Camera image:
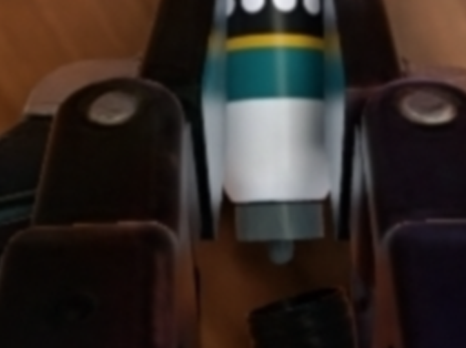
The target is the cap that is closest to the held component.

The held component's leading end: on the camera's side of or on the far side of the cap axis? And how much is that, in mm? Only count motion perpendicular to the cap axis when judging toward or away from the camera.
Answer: Hard to tell from this view: probably between 6.0 mm to the camera's side and 6.0 mm to the far side. I'd look again from closer, or from another side.
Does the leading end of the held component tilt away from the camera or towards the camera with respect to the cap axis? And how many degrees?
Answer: towards, 1°
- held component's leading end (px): [281, 263]
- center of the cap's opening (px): [293, 301]
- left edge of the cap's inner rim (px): [247, 315]
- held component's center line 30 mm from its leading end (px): [272, 57]
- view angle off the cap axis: 83°
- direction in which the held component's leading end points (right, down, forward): [0.04, 1.00, 0.07]
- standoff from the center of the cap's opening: 6.0 mm
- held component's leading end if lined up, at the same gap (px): [282, 263]
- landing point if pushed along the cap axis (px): [292, 302]
